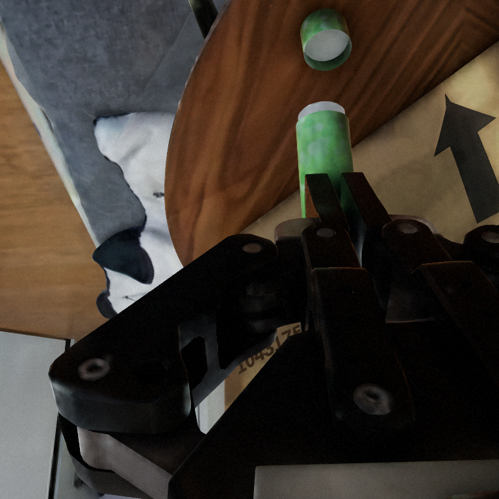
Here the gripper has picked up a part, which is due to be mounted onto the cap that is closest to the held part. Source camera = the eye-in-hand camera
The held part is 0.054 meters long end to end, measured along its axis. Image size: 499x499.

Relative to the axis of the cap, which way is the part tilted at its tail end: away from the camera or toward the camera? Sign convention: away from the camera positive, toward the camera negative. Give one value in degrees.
16
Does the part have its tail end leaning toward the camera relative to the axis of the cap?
no
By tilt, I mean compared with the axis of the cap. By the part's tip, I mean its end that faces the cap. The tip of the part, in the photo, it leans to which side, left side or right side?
right
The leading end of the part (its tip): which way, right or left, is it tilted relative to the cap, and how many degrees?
Right, 5°
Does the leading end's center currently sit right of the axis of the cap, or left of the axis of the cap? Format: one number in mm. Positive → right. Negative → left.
-6.7
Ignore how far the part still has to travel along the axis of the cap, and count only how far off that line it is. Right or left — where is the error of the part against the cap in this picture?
Left
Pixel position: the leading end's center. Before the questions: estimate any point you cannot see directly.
[321, 112]
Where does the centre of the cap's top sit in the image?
[326, 42]
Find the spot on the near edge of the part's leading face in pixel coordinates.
[317, 100]
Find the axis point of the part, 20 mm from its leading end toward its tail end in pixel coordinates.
[325, 165]
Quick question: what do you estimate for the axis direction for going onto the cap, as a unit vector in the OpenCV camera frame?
[-0.06, -0.84, 0.54]
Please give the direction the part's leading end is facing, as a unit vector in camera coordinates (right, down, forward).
[-0.05, -0.96, 0.27]
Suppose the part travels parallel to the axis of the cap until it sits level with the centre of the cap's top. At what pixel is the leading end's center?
[308, 46]
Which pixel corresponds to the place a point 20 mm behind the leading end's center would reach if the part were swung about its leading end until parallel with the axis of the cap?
[329, 155]
